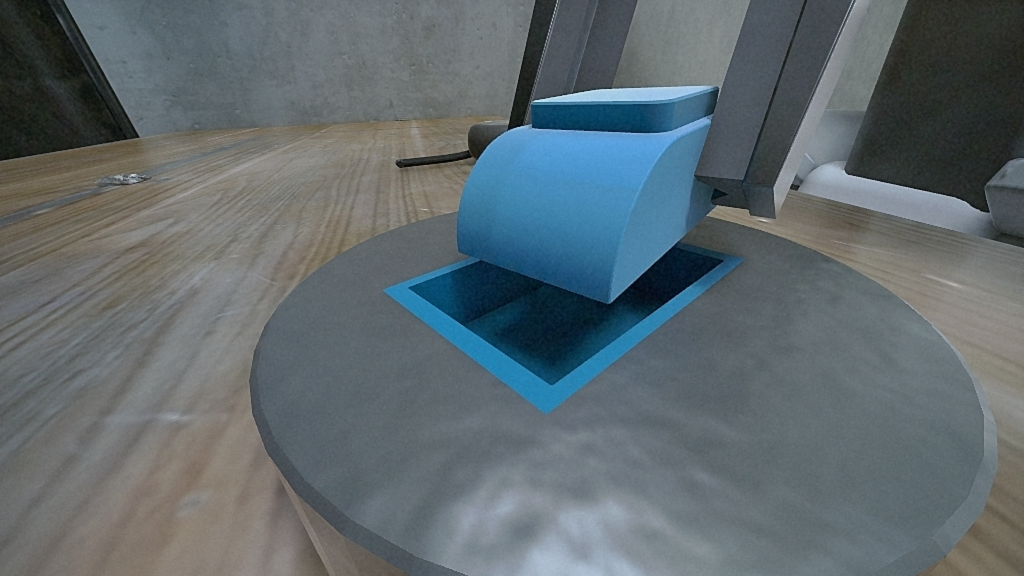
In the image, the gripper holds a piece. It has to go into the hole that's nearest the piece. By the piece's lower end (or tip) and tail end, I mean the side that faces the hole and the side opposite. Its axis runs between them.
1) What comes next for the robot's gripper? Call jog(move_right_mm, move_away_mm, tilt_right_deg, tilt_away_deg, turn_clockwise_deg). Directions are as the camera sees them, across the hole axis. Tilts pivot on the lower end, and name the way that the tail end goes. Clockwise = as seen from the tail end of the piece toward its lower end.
jog(-4.1, -6.6, 2, 3, 6)

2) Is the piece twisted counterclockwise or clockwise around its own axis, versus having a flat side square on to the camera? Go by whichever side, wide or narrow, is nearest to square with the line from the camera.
clockwise

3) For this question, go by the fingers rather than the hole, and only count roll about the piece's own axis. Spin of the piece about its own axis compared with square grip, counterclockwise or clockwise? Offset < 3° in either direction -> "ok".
ok

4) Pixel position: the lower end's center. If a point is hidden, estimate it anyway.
(596, 227)

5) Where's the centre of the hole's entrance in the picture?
(572, 273)

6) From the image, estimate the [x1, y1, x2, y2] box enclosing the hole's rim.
[407, 222, 724, 386]

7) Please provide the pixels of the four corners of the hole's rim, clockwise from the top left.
(407, 287), (582, 222), (724, 260), (551, 386)

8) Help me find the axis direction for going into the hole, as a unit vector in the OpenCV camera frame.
[0.03, 0.88, 0.47]

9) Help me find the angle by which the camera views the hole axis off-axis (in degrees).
64

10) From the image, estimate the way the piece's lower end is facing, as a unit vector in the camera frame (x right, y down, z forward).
[0.07, 0.86, 0.51]

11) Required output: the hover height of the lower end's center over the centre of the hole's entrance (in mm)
7.4

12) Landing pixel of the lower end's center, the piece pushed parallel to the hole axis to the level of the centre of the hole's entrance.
(594, 261)

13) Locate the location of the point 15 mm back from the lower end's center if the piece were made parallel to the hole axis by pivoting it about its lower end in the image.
(603, 150)
